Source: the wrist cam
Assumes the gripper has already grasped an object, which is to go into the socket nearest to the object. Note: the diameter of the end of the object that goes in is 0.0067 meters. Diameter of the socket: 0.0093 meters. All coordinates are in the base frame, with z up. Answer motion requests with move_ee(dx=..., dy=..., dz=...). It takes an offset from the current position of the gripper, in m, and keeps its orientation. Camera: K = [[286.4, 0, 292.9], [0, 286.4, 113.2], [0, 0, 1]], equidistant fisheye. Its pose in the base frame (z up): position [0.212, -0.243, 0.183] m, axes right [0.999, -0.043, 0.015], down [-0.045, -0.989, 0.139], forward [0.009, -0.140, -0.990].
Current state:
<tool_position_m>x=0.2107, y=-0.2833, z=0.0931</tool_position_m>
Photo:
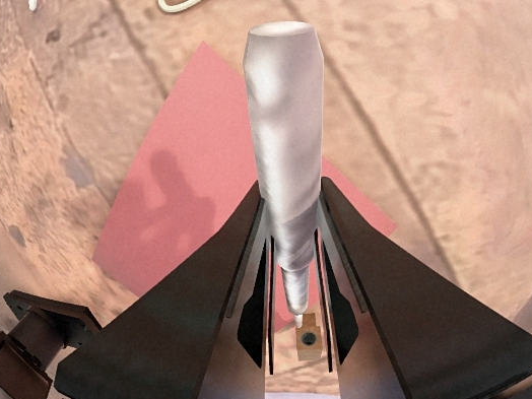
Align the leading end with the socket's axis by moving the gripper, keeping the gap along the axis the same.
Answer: move_ee(dx=0.0060, dy=-0.0028, dz=0.0068)
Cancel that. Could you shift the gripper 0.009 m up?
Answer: move_ee(dx=0.0000, dy=0.0000, dz=0.0090)
